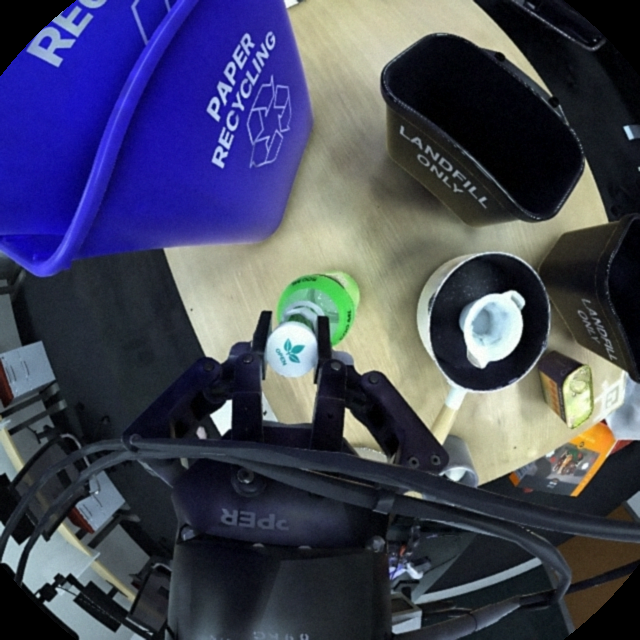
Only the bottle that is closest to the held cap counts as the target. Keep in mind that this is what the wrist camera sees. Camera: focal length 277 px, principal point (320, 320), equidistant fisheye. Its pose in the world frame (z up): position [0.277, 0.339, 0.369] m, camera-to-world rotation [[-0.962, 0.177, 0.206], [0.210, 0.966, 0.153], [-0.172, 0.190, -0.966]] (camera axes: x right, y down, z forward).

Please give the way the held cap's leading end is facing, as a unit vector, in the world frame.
[0.27, 0.06, -0.96]
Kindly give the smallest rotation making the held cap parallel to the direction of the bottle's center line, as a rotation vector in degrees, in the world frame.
[-4, 16, 0]
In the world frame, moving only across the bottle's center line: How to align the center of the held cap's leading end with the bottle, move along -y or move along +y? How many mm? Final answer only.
-y, 7.8 mm
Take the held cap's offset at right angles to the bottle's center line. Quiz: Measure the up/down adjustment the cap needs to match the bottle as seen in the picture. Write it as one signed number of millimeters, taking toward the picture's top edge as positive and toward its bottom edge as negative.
+8.1 mm
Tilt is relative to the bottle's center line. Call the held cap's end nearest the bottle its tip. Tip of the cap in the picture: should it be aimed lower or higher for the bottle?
higher
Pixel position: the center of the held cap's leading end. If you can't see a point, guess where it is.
(292, 345)
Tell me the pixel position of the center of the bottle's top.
(296, 329)
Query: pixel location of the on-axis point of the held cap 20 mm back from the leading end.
(292, 351)
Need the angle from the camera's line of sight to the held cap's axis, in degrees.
10 degrees
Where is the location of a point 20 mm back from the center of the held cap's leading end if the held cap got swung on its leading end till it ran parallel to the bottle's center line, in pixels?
(283, 355)
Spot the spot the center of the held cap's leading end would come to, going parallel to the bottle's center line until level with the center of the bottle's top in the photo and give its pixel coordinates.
(296, 341)
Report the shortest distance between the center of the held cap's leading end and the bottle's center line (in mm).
8.1 mm
